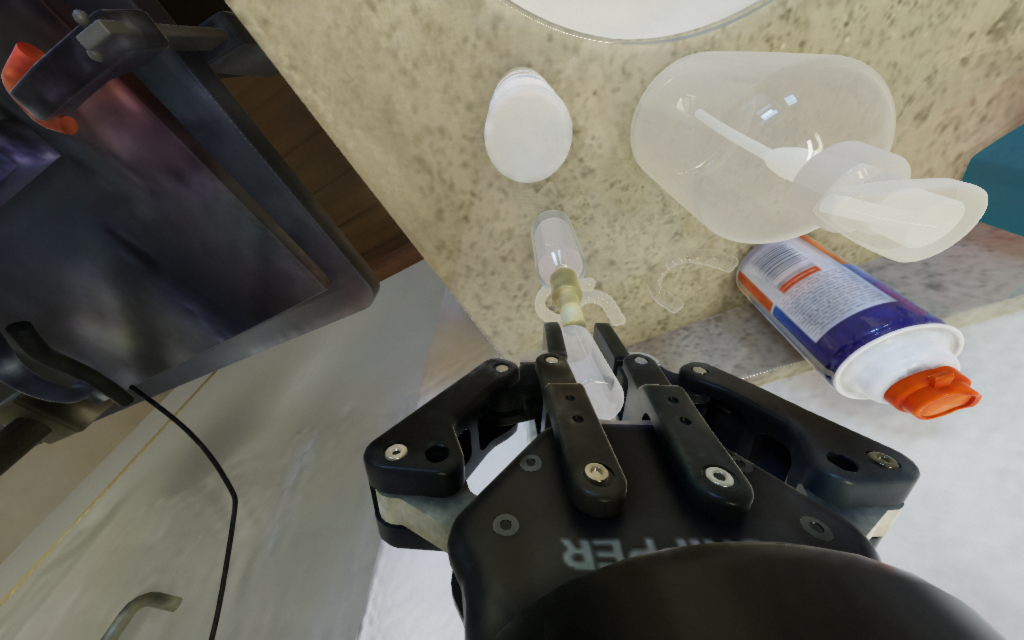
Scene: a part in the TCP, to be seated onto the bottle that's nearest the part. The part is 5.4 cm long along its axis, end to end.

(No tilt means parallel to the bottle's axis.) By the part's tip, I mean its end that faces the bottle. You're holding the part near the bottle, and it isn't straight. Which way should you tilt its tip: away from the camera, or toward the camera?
toward
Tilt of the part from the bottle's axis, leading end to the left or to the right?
Left
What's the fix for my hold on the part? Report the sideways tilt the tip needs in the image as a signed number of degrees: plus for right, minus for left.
5°
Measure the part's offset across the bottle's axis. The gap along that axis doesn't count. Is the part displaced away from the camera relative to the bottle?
Yes
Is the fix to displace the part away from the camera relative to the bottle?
No
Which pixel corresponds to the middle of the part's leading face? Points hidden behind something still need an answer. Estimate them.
(572, 344)
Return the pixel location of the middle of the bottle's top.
(574, 328)
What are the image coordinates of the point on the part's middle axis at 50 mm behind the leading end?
(594, 394)
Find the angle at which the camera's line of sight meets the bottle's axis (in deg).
41 deg
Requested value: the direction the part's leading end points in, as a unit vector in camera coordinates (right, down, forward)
[0.00, -0.31, 0.95]
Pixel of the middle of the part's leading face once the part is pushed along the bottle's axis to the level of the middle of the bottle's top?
(569, 332)
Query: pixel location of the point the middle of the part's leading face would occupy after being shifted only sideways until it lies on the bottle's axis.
(577, 340)
